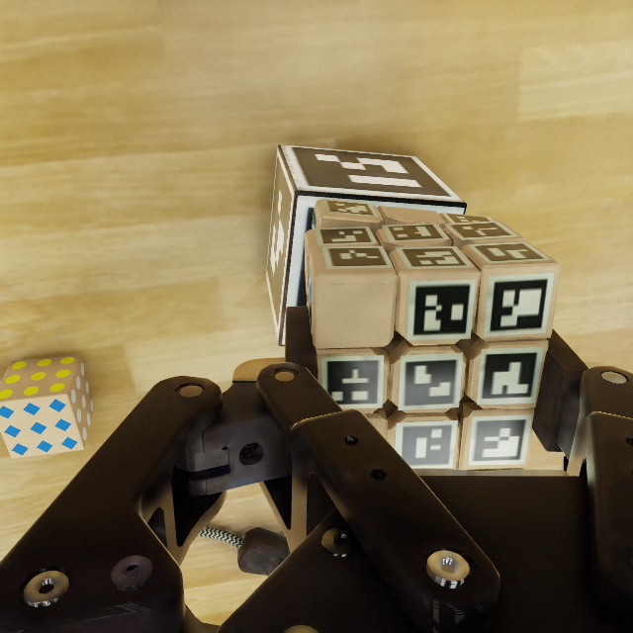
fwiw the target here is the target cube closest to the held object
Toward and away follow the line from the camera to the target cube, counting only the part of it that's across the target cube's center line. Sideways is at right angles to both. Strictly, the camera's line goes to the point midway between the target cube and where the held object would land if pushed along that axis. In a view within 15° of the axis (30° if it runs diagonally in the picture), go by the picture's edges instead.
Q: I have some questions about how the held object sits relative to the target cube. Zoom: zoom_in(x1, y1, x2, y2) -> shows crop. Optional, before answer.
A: zoom_in(170, 160, 540, 530)
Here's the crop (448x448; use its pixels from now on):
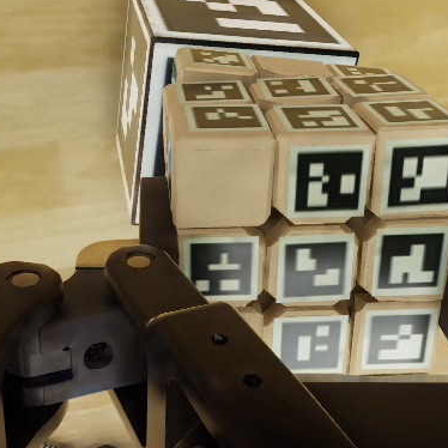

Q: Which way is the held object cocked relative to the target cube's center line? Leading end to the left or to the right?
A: right

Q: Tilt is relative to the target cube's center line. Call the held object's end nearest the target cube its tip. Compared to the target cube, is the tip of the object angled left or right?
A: Right.
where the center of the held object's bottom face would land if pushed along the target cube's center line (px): [261, 145]
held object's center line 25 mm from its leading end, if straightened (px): [297, 208]
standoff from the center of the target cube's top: 8.6 mm
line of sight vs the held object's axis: 24 degrees
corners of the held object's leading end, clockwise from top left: [176, 44], [399, 67], [352, 259], [153, 242]
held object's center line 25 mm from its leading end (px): [284, 199]
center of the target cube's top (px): [241, 143]
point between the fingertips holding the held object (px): [286, 210]
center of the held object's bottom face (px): [269, 159]

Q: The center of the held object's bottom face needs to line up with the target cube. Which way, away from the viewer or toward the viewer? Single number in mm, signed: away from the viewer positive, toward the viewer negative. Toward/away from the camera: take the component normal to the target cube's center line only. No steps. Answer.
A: -3.6

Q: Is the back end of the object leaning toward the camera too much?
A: Yes

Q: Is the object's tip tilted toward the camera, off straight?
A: No.

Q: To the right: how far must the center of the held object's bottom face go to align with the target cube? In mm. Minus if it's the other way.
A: -4.8

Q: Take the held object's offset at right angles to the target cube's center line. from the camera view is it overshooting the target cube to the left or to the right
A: to the right
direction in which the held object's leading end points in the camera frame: [-0.02, -0.42, 0.91]
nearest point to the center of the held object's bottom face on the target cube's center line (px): [248, 157]
